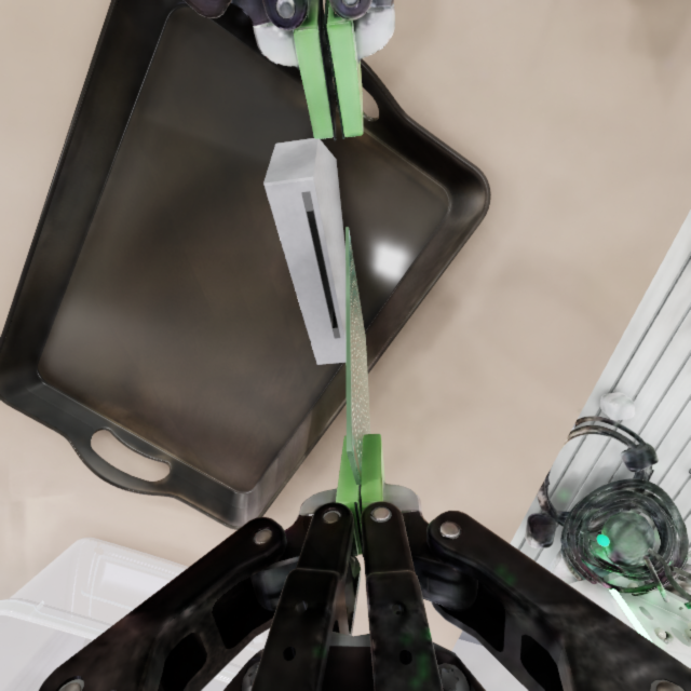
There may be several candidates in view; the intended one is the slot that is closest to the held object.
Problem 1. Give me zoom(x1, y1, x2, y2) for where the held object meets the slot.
zoom(170, 90, 590, 510)
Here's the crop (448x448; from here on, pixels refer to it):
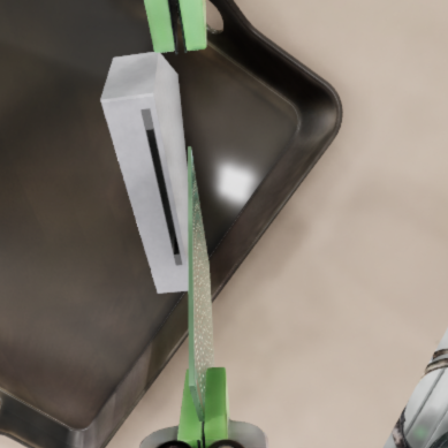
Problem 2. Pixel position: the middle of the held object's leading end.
[199, 213]
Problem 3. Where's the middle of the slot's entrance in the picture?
[165, 200]
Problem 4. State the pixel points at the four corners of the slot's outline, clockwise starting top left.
[146, 130], [153, 129], [179, 254], [174, 254]
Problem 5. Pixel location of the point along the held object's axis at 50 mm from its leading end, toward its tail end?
[202, 284]
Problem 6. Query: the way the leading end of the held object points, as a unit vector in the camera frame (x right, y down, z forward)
[0.00, -0.73, 0.68]
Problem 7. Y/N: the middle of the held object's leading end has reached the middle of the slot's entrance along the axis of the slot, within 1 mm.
no
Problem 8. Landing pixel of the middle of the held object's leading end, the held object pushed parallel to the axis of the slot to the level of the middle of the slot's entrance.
[199, 207]
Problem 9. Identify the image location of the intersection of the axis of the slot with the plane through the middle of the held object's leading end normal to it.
[164, 206]
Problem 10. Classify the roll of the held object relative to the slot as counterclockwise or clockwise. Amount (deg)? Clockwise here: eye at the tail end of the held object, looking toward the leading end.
counterclockwise, 1°
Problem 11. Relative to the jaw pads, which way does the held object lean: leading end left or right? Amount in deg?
left, 1°
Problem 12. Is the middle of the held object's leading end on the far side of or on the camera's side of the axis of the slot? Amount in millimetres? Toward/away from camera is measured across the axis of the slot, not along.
far side, 4.4 mm
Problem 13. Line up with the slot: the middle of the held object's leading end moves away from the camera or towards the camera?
towards
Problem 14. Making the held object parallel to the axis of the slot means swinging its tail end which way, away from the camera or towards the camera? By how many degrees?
away, 1°
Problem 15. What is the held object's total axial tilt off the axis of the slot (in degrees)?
1°
